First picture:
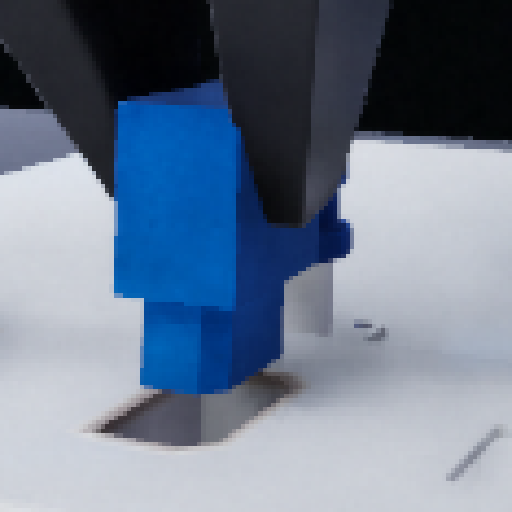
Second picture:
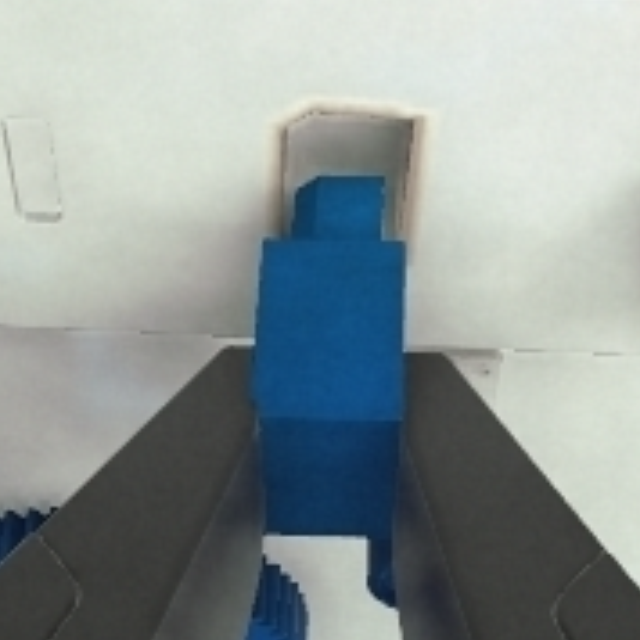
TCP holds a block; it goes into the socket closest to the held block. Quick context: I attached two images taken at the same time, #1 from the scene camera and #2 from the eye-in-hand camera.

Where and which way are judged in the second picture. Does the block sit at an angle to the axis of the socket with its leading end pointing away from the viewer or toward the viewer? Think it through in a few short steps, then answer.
If it were straight, the block would be seen about 51° from end-on
It's seen about 53° from end-on
Its tail end leans 53 - 51 = 2° away from the viewer, so its leading end points toward the viewer
Answer: Toward
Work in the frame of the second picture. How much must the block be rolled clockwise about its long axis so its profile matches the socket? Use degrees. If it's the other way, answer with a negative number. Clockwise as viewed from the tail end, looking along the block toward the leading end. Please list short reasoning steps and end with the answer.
Across its leading end, its midline runs from [297, 231] to [383, 233]
Matched to the socket, that would run from [297, 229] to [383, 235]
So it's rolled about 3° anticlockwise
Answer: 3
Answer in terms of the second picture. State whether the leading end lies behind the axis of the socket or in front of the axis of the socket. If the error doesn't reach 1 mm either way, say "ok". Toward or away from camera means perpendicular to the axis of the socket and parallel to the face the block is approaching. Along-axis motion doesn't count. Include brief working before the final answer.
The second picture: leading end at [340, 232], socket at [343, 191]
The first picture: leading end at [218, 368], socket at [203, 404]
Let g be the gap along the axis, d the offset away from the second picture's camera, and s the offset to the right in the second picture
s ≈ -0.2 mm
In the second picture it looks 3.8 mm out along the axis: 0.76 g + 0.65 d = 3.8
In the first picture it looks 3.2 mm out along the axis: 0.94 g + 0.29 d + 0.15 s = 3.2
Solving: g = 2.6 mm, d = 2.9 mm
Answer: Behind
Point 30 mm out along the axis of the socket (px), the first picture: [200, 81]
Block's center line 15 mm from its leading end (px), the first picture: [222, 209]
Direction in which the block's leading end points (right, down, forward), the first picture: [-0.03, 1.00, 0.01]
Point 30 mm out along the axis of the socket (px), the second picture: [335, 474]
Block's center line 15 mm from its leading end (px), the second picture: [334, 370]
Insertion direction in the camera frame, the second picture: [0.01, -0.82, 0.57]
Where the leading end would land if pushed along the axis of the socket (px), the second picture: [341, 211]
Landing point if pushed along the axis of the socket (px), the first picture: [218, 394]
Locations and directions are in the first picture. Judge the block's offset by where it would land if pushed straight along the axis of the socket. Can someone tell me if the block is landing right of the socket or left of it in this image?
It's landing right of it.
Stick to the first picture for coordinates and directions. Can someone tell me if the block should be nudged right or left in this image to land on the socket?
It should be nudged left.
